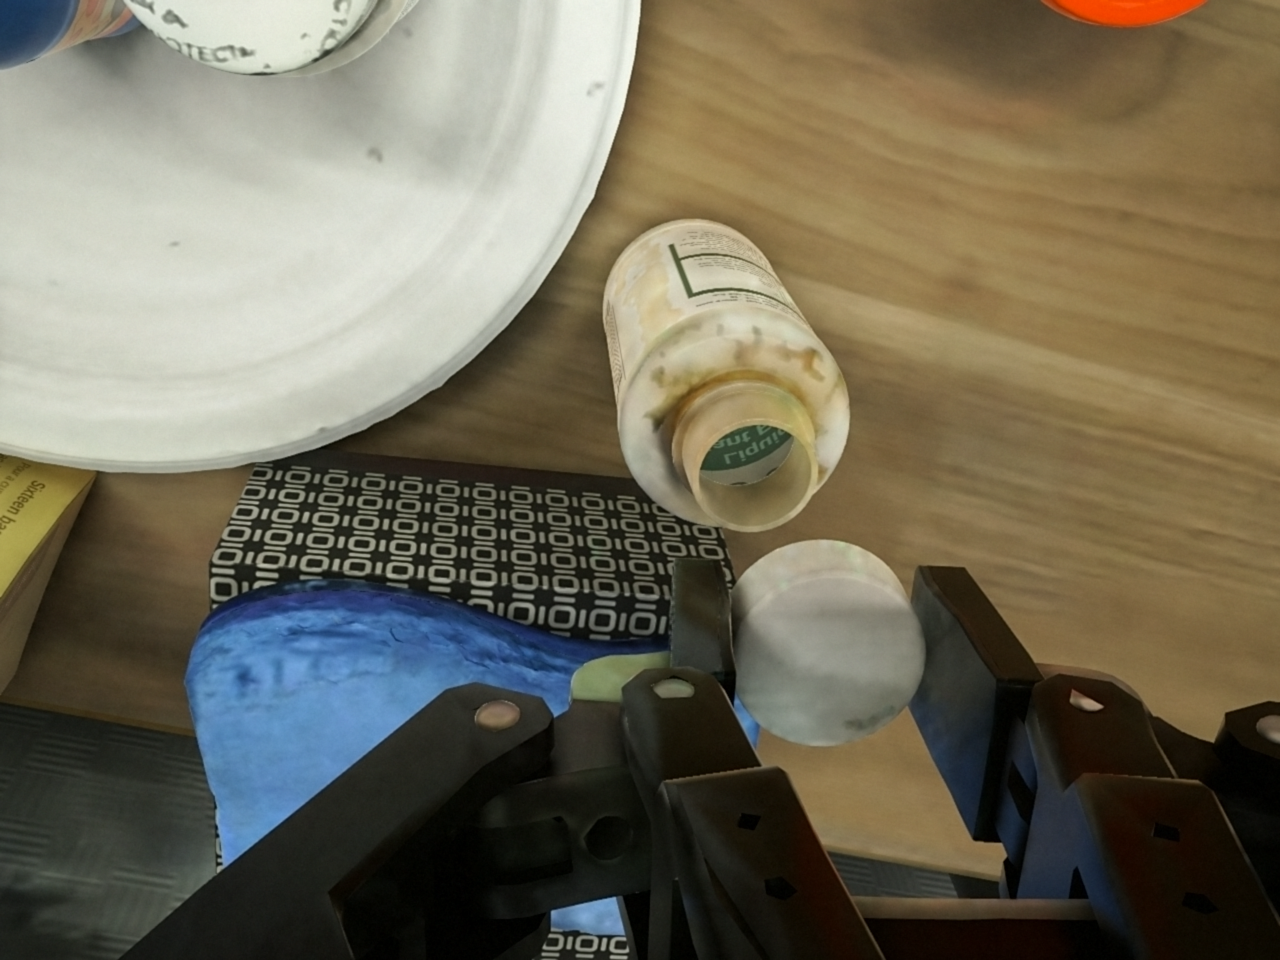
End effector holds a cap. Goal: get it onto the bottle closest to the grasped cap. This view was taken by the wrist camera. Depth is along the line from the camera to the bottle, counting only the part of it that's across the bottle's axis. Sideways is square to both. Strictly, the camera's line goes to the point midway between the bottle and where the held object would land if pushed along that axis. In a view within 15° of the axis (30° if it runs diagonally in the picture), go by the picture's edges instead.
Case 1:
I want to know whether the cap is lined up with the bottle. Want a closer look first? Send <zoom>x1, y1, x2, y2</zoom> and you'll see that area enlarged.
<zoom>520, 290, 1040, 810</zoom>
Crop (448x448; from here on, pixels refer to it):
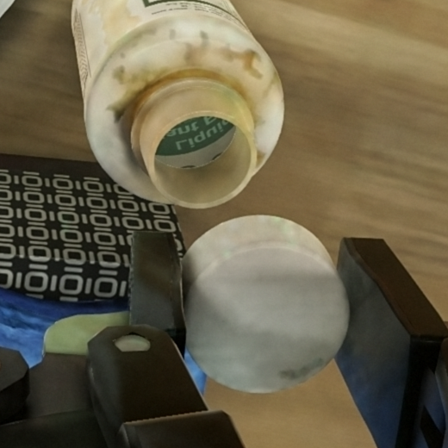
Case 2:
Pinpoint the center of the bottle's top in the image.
(202, 161)
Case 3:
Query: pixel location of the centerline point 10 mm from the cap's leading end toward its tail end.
(264, 318)
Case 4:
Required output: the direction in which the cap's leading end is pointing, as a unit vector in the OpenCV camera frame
[-0.02, -0.32, 0.95]
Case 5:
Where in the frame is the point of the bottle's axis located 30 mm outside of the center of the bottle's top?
(232, 242)
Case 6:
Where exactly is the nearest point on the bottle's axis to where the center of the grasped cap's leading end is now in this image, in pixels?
(236, 252)
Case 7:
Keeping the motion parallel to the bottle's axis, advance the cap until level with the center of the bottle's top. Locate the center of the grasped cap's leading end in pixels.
(218, 195)
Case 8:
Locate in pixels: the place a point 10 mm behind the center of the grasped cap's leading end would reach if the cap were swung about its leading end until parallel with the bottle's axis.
(267, 325)
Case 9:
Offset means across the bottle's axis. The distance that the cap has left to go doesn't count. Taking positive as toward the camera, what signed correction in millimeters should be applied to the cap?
+8.4 mm
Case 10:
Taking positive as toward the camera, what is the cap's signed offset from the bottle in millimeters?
-8.4 mm
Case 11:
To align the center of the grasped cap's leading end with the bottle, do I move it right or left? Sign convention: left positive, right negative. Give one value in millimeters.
+0.5
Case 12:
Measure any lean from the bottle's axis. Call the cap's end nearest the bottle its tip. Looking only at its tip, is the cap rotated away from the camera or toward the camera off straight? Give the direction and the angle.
Away from the camera, 9°
